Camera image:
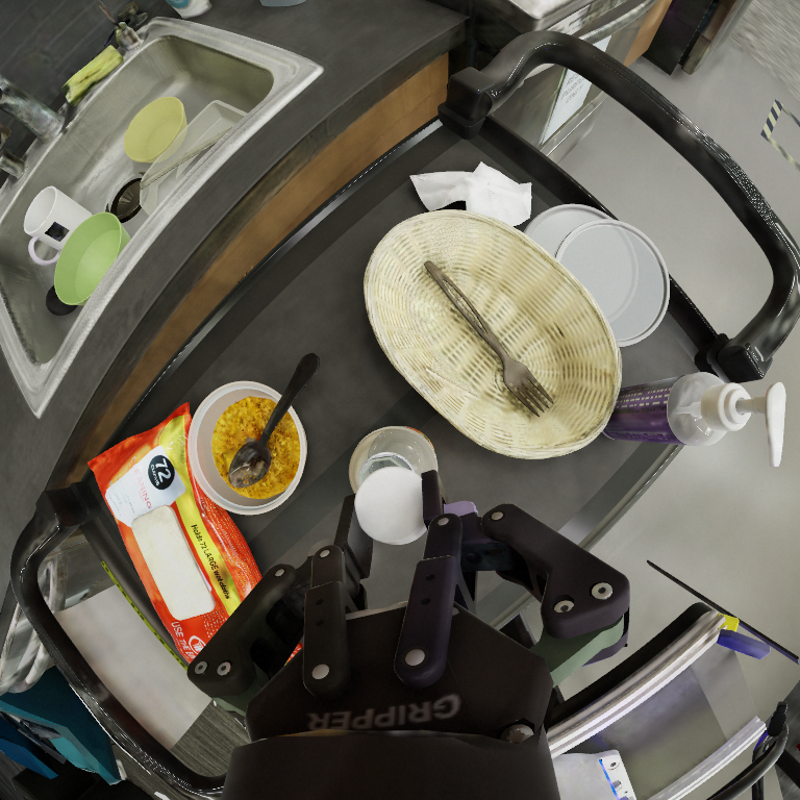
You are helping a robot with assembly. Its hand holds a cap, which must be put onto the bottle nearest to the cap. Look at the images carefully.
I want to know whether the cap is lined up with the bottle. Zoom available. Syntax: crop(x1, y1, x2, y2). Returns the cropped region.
crop(320, 430, 480, 590)
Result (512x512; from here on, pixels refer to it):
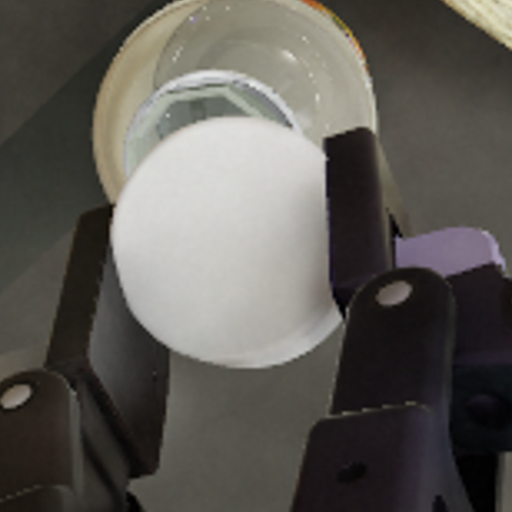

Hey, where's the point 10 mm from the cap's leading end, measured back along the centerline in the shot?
[234, 240]

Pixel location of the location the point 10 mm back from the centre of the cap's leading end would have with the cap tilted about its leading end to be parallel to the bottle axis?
[241, 264]

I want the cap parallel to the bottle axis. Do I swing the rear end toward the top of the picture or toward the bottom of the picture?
down

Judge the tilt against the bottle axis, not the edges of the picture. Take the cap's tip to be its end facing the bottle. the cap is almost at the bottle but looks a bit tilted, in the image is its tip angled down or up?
its tip is angled down.

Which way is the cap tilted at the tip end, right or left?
Right

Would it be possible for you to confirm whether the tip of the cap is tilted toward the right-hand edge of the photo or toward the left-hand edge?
It is tilted toward the right-hand edge.

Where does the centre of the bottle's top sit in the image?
[204, 166]

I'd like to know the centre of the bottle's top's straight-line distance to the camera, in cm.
22.9 cm

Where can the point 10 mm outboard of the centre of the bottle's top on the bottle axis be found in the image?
[196, 175]

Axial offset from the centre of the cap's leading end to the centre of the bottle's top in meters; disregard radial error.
Unclear from nearly end-on: about 0.0220 to 0.0460 m. A look from the side would settle it.

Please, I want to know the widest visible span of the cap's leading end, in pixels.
237

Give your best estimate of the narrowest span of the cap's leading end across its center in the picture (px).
229

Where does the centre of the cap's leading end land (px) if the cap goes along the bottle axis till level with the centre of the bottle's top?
[270, 202]

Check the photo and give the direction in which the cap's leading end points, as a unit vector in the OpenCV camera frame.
[0.19, 0.38, 0.91]

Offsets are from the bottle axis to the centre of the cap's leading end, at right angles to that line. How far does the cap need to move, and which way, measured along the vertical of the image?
6.1 mm toward the top

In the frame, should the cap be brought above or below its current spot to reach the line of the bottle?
Above
